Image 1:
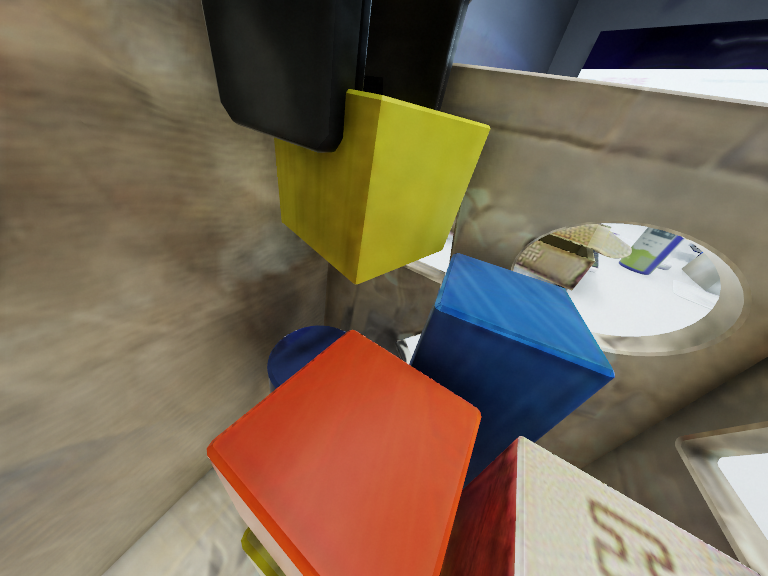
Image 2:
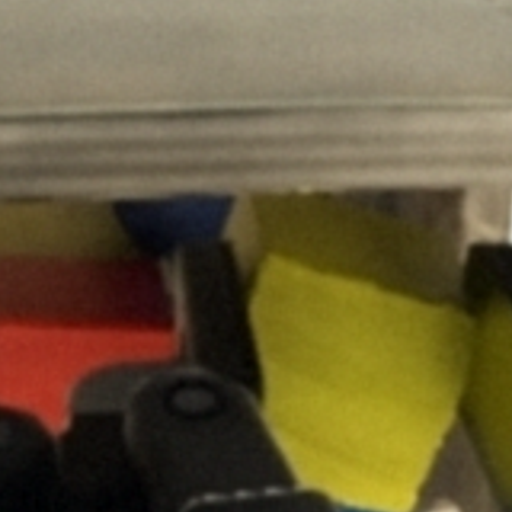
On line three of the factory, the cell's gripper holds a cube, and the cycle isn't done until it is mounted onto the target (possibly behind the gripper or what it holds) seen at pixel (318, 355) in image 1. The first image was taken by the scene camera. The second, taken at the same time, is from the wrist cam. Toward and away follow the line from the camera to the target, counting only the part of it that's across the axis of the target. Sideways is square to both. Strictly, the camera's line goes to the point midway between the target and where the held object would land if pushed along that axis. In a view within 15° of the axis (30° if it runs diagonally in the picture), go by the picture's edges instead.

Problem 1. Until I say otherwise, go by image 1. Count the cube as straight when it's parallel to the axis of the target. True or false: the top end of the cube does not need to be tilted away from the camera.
False

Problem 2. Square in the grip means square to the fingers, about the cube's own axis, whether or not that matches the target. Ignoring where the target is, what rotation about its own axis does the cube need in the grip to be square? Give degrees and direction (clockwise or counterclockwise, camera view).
17° counterclockwise

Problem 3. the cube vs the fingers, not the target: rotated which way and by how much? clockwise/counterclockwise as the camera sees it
clockwise, 17°

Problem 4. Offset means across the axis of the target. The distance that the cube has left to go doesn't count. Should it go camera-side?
Yes.

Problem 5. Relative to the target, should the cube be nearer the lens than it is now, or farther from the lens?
Nearer

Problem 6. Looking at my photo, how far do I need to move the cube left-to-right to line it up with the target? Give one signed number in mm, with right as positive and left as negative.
-8.8 mm

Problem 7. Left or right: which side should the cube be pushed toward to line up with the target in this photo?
left
